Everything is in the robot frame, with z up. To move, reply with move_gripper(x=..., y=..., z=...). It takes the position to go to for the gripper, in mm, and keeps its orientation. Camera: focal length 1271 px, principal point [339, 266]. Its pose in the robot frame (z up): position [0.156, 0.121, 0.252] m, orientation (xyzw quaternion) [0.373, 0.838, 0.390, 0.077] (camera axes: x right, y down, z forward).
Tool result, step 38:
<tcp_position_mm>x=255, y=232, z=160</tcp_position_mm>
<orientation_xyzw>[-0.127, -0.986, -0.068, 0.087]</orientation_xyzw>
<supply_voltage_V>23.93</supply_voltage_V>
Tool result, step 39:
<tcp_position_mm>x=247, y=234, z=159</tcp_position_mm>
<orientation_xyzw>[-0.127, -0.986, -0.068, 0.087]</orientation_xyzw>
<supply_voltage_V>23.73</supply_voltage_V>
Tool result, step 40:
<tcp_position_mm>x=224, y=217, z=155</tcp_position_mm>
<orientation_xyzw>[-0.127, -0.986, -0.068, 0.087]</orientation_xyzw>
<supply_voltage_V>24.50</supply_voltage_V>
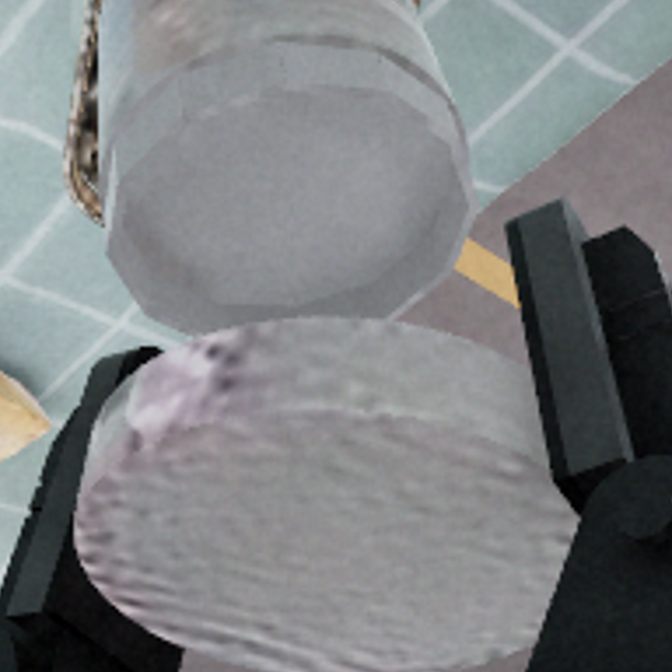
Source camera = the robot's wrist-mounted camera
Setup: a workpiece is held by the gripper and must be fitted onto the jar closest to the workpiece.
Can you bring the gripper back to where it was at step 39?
move_gripper(x=247, y=234, z=159)

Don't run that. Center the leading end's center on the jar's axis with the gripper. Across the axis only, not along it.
move_gripper(x=224, y=218, z=155)
